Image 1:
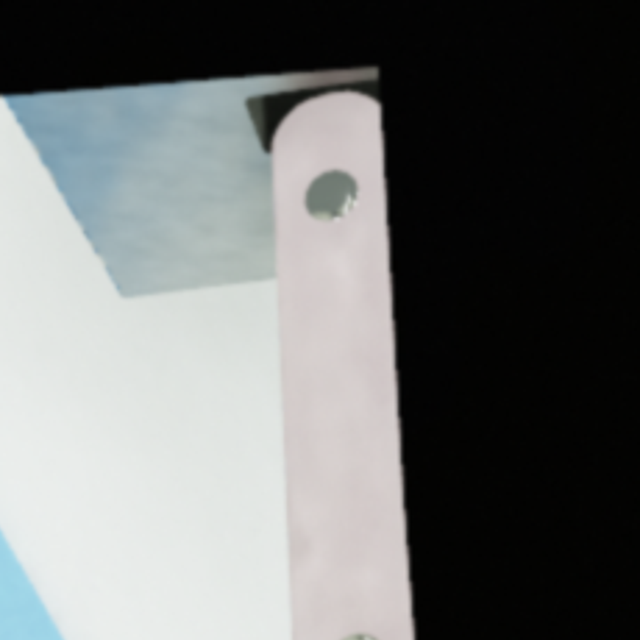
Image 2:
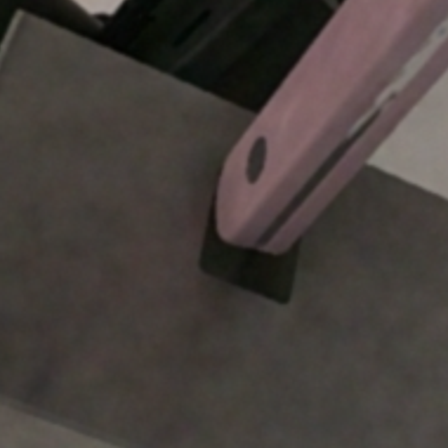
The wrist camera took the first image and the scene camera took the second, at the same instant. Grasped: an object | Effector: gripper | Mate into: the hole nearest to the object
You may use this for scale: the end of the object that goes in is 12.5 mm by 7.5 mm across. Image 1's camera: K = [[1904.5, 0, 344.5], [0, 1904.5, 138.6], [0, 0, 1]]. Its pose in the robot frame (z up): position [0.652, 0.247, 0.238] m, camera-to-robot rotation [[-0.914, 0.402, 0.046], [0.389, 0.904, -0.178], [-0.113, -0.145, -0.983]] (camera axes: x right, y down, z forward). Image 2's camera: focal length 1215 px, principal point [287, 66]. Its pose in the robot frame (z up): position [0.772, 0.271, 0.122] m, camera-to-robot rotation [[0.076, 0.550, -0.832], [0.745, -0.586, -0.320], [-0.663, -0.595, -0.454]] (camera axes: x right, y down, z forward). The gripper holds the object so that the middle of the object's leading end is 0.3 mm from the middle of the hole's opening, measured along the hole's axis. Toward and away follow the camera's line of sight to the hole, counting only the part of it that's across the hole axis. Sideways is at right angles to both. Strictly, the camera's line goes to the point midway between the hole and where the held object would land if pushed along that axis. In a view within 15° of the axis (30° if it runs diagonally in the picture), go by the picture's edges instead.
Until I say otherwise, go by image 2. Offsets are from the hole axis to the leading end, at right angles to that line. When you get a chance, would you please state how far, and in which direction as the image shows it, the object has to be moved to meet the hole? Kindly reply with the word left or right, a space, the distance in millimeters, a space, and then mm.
right 2 mm
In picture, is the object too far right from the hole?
No
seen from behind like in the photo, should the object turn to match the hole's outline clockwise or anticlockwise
clockwise
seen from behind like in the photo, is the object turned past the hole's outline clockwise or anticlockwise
anticlockwise
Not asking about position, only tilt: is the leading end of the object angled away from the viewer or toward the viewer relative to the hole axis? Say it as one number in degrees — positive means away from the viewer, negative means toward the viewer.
0.7
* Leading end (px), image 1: [338, 108]
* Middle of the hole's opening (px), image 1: [336, 116]
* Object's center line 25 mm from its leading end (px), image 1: [352, 332]
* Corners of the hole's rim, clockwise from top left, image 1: [242, 97], [411, 73], [425, 134], [265, 156]
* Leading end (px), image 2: [242, 220]
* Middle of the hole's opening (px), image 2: [255, 230]
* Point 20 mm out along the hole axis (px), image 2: [332, 137]
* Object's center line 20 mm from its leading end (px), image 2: [318, 127]
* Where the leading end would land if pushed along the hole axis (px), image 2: [241, 221]
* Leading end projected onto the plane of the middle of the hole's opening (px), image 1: [337, 106]
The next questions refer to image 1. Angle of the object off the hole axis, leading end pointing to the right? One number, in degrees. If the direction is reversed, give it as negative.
0.7
